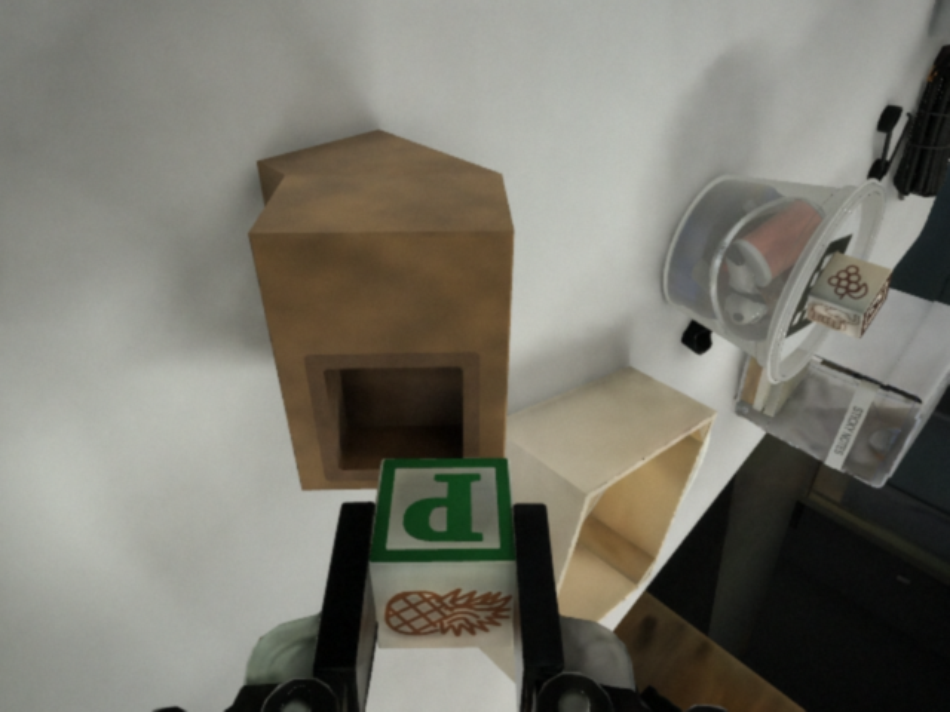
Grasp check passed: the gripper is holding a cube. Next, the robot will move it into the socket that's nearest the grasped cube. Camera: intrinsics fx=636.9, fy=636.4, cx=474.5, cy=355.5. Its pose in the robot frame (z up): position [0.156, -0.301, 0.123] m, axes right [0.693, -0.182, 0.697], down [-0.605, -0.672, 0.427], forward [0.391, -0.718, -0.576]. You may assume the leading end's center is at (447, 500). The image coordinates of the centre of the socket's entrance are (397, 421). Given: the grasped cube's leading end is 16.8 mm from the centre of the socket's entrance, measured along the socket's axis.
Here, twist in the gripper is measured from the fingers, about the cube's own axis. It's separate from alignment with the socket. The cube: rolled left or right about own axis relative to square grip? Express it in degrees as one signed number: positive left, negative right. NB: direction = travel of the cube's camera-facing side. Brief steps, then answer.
Across its leading end, its midline runs from (386, 501) to (507, 500)
Square in the fingers, that would run from (386, 501) to (507, 500)
So it's rolled about 0°
So: 0
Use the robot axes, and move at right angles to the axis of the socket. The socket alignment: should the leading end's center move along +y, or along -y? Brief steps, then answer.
Move right ≈ -13.1 mm, along [0.69, -0.27, 0.67]
Move farther from the camera ≈ -10.2 mm, along [-0.34, -0.94, -0.03]
y: -13.1 × -0.27 + -10.2 × -0.94 = 13.1 mm
So: +y
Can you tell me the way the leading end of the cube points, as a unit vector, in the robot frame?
[0.65, -0.21, -0.73]
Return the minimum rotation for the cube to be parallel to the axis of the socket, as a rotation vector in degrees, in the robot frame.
[0, 1, 0]
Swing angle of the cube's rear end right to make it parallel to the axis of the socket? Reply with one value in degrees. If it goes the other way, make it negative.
1
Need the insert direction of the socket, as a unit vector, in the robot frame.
[0.64, -0.21, -0.74]
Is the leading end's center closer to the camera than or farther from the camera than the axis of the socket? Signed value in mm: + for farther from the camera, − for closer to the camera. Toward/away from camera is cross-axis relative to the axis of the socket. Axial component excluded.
10.2
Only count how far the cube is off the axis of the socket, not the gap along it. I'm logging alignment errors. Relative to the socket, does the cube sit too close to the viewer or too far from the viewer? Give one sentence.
It sits too far from the viewer.
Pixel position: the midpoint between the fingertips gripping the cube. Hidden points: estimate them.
(445, 528)
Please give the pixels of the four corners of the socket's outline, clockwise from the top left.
(323, 369), (462, 366), (463, 467), (339, 470)
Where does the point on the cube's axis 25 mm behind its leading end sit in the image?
(444, 590)
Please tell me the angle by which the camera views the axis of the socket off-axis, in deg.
40°
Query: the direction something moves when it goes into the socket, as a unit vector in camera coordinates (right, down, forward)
[-0.04, -0.56, 0.83]
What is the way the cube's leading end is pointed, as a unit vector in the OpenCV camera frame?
[-0.02, -0.57, 0.82]
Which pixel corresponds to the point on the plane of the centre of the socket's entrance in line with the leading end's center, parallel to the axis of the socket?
(447, 453)
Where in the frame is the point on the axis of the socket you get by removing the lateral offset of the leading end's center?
(392, 468)
